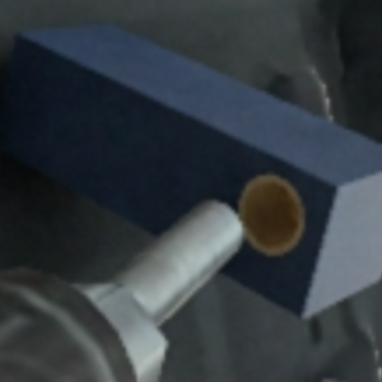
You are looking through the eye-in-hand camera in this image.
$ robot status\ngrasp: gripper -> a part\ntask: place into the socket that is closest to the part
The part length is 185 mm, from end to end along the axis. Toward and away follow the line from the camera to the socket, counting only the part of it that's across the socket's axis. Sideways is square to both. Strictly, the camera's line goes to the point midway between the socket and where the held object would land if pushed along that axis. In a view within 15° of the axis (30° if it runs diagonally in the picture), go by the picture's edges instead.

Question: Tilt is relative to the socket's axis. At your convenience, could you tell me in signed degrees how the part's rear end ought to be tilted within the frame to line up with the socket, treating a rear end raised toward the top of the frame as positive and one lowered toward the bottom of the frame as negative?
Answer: +13°
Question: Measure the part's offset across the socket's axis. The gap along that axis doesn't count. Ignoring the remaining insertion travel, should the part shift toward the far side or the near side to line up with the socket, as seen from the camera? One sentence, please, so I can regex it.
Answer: It should shift toward the far side.
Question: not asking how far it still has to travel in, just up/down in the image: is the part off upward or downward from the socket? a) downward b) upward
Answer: b
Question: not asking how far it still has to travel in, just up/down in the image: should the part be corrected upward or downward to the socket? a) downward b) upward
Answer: a
